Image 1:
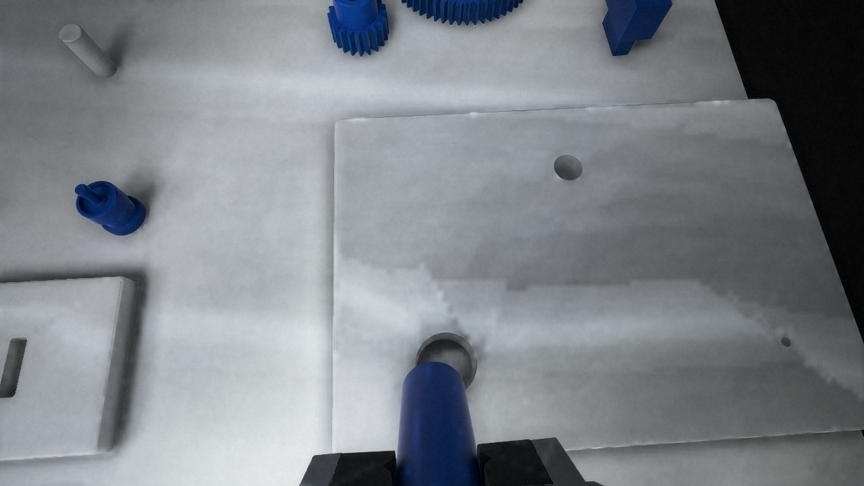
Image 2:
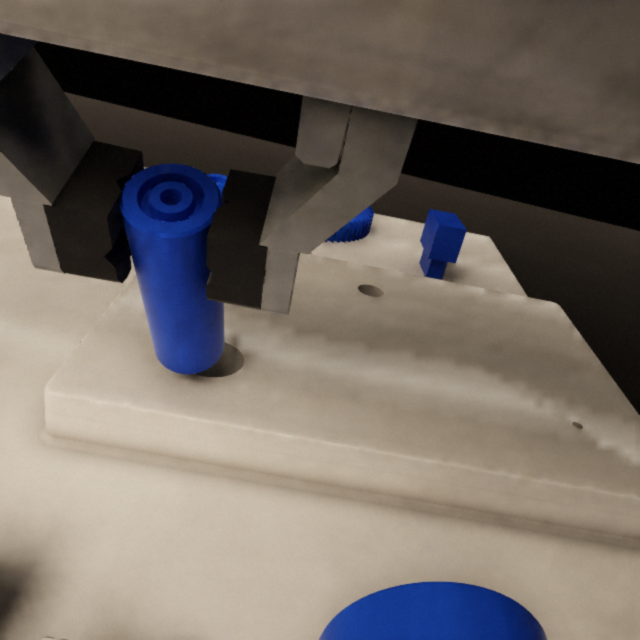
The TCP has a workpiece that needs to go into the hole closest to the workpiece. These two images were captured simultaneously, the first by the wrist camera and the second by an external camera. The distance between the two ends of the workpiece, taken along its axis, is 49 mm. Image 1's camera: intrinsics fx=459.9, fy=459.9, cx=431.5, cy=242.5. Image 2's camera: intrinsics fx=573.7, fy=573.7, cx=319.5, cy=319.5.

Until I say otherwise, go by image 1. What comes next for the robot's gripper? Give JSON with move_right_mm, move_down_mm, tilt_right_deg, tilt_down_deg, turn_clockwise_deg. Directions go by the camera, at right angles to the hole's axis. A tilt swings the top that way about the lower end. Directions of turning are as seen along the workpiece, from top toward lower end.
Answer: {"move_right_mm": 3.7, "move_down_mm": -7.2, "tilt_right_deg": -1, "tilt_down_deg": -30, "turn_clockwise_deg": 0}
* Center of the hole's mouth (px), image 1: (446, 363)
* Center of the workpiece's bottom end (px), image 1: (433, 390)
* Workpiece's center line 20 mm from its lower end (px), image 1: (436, 436)
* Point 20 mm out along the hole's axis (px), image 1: (449, 356)
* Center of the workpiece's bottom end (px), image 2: (189, 344)
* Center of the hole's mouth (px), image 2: (210, 356)
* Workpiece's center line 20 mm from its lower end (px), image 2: (183, 296)
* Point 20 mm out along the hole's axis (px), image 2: (219, 286)
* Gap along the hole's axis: 7.1 mm
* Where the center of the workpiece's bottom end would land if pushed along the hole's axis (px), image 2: (187, 369)
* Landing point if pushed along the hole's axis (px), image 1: (433, 390)
